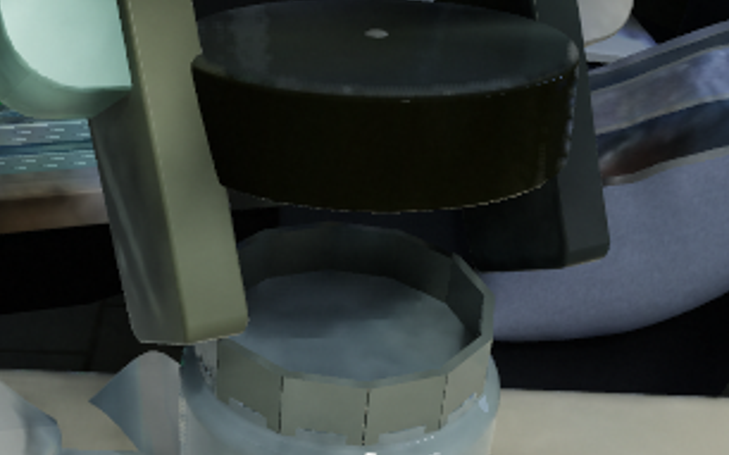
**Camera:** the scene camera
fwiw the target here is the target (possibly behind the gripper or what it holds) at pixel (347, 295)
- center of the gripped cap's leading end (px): (373, 143)
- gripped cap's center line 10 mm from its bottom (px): (375, 56)
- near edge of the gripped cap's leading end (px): (365, 214)
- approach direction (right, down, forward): [-0.07, 0.81, 0.58]
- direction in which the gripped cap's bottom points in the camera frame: [-0.02, 0.88, 0.47]
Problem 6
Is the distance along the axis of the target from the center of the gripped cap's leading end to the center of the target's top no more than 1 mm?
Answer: no
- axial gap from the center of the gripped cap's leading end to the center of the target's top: 21.8 mm
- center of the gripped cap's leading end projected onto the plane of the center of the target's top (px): (357, 302)
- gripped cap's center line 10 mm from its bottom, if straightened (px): (381, 60)
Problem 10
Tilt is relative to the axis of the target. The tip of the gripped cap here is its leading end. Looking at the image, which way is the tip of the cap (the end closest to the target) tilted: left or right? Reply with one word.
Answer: right
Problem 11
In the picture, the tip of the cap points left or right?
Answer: right
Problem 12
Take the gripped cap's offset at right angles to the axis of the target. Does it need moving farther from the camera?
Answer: Yes.
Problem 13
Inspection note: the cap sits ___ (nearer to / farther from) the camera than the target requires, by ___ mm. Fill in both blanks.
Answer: Nearer to, 1.4 mm
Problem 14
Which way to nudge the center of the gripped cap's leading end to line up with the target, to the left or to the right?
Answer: left
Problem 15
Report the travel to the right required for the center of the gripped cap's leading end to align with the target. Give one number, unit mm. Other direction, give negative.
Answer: -1.3
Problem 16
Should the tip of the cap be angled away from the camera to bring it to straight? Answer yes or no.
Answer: yes
